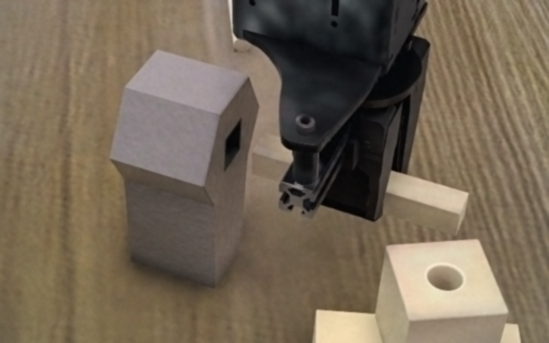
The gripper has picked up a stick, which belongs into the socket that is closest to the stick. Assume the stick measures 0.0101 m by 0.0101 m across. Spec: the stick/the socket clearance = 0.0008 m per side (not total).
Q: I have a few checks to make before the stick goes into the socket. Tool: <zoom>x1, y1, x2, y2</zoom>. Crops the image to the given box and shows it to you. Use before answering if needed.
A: <zoom>200, 90, 300, 190</zoom>
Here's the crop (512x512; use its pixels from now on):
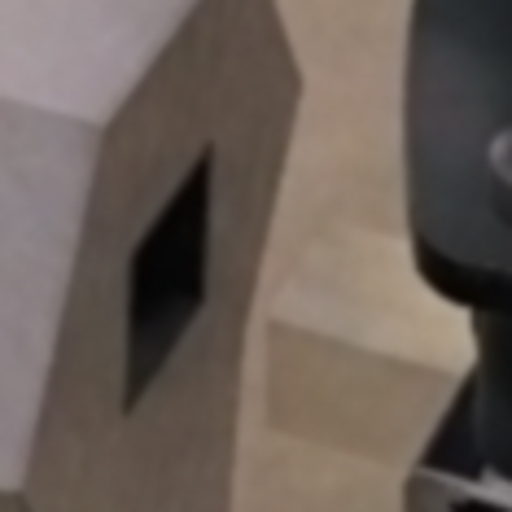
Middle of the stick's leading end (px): (294, 322)
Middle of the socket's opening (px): (168, 278)
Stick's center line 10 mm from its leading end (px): (439, 366)
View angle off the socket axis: 73 deg
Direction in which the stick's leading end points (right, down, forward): [-0.92, -0.28, 0.27]
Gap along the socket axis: 8 mm
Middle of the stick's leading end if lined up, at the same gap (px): (284, 311)
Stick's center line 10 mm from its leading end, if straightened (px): (441, 365)
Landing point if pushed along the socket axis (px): (179, 289)
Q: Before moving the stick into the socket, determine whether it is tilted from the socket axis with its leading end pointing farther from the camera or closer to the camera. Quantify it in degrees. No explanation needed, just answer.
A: Farther, 1 deg
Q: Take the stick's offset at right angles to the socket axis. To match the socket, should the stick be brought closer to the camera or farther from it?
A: Closer
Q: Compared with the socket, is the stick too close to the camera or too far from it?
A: Too far
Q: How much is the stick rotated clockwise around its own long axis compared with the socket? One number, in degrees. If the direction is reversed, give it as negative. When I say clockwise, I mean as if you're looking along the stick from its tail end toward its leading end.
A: -4
